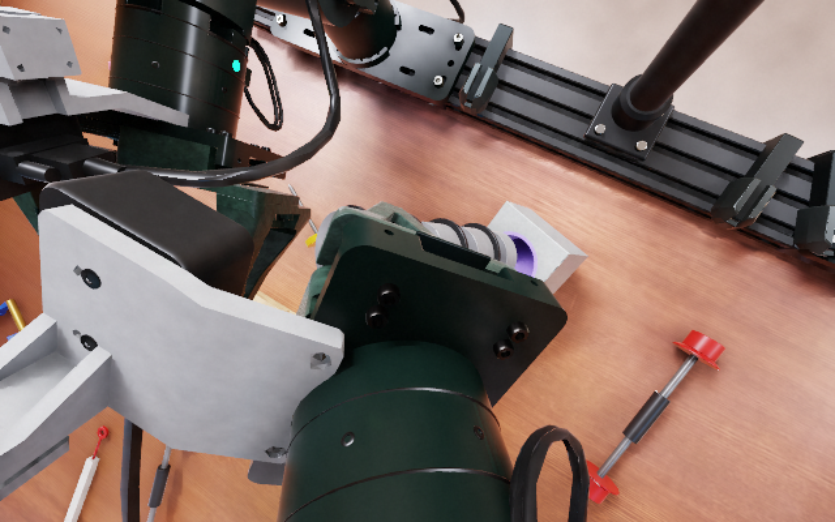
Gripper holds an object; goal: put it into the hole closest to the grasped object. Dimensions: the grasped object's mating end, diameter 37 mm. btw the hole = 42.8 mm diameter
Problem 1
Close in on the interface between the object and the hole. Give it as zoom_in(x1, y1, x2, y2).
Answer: zoom_in(440, 190, 580, 330)
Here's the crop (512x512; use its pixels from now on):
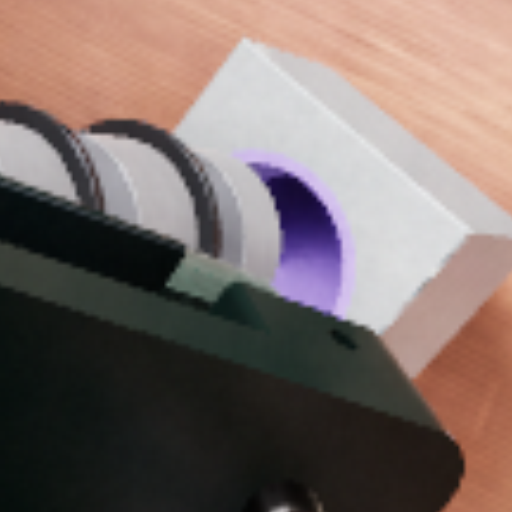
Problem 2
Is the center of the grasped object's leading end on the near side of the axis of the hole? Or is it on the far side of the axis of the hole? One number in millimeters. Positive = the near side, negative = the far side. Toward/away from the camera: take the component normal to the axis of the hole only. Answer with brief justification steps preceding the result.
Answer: Leading end at x=197, y=243, hole at x=243, y=265
Gap along the axis ≈ 18.1 mm
Pushed straight in, it lands at x=240, y=246
Its miss has a component of 4.1 px to the far side
Scale that way ≈ 4.39 px/mm
Offset = 4.1 / 4.39 = 0.9 mm
Answer: -0.9
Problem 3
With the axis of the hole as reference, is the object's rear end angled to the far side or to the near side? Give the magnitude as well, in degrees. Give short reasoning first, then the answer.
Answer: If it were straight, the object would be seen about 29° from end-on
It's seen about 34° from end-on
Its rear end leans 34 - 29 = 5° to the far side, so its leading end points to the near side
Answer: 5° to the far side
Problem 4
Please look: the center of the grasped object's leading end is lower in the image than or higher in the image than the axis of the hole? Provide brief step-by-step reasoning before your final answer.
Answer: Leading end at x=197, y=243, hole at x=243, y=265
Gap along the axis ≈ 18.1 mm
Pushed straight in, it lands at x=240, y=246
Its miss has a component of 19.4 px toward the top of the picture
Scale that way ≈ 4.84 px/mm
Offset = 19.4 / 4.84 = 4.0 mm
Answer: higher
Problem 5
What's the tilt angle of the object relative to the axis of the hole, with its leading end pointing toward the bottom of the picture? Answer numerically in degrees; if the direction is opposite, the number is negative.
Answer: -1
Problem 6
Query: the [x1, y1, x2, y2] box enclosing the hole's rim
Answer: [154, 162, 342, 369]
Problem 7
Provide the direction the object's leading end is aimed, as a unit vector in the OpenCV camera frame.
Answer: [0.71, 0.01, 0.70]
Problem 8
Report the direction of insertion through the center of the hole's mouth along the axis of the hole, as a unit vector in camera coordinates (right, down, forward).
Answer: [0.66, 0.03, 0.75]
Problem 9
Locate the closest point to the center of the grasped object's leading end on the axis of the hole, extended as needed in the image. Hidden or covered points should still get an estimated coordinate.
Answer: x=200, y=263
